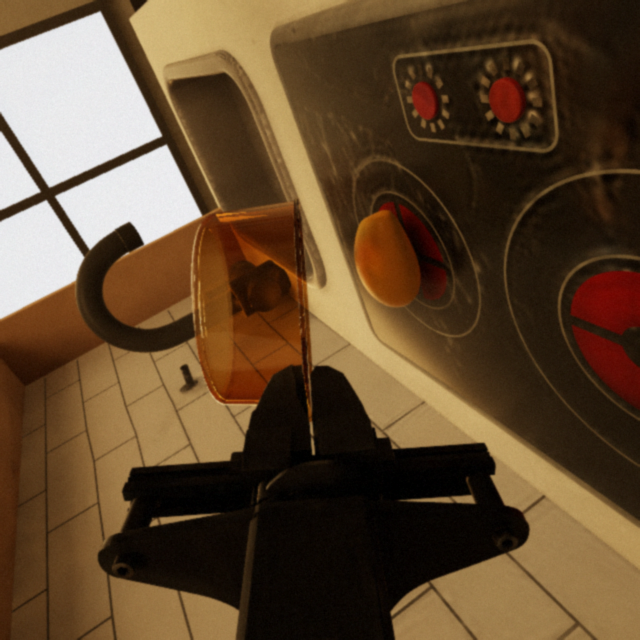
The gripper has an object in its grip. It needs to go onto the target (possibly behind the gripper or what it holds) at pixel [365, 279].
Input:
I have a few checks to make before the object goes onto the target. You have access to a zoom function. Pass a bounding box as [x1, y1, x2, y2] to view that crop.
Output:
[170, 140, 550, 520]
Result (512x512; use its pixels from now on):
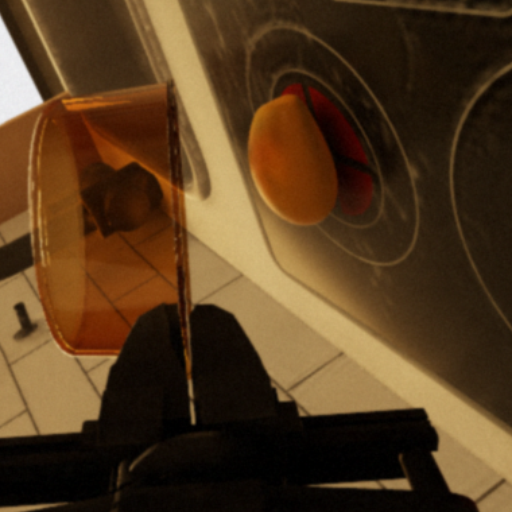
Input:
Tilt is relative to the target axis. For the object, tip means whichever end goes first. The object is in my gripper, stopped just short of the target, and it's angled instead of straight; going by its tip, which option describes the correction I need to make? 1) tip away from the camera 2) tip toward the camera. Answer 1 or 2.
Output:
1
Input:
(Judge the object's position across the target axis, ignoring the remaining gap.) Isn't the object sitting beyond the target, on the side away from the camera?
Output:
No
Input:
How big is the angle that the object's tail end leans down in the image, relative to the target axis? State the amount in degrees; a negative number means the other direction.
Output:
-27
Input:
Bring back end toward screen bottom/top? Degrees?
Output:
Toward screen bottom, 27°
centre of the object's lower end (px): (183, 220)
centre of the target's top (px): (263, 188)
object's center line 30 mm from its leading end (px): (86, 227)
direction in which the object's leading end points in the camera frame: [1.00, -0.07, 0.00]
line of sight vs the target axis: 70°
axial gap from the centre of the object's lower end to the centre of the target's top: 32.6 mm
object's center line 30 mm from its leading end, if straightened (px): (98, 270)
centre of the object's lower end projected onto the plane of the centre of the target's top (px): (270, 169)
